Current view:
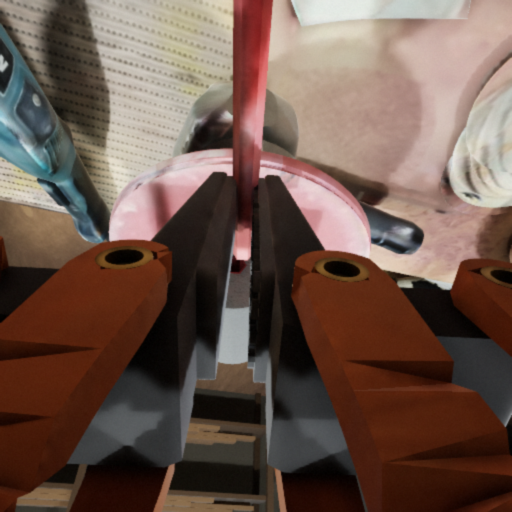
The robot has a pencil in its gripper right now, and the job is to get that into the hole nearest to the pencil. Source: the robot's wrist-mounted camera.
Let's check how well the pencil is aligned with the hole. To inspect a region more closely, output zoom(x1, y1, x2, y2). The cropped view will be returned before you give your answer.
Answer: zoom(170, 170, 290, 290)
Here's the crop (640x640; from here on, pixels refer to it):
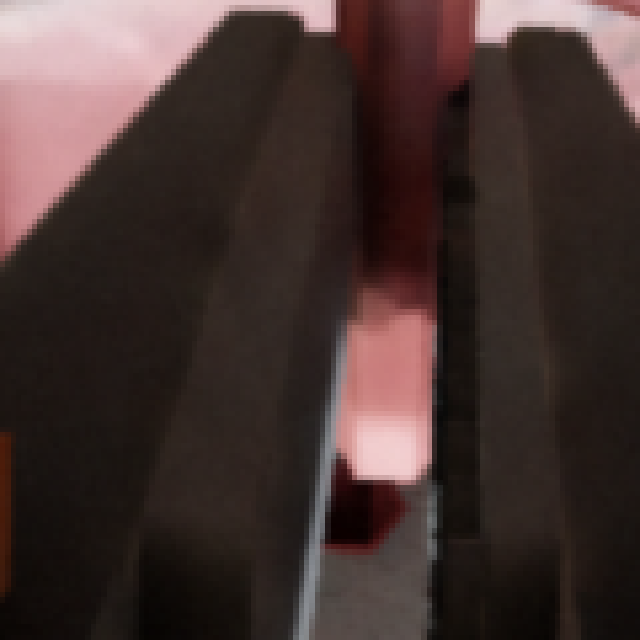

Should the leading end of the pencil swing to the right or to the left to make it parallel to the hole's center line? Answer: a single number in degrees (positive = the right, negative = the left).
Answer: 0

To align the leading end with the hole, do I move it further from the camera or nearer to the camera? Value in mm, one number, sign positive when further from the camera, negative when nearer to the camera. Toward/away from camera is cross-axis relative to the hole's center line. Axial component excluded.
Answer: 3.8

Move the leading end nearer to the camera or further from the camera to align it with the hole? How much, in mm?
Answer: 3.8 mm further
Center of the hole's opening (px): (341, 504)
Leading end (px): (388, 441)
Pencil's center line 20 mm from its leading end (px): (396, 233)
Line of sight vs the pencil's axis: 38°
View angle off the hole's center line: 37°
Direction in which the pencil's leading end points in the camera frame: [-0.05, 0.61, 0.79]
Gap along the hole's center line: 12.3 mm
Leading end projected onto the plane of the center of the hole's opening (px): (382, 547)
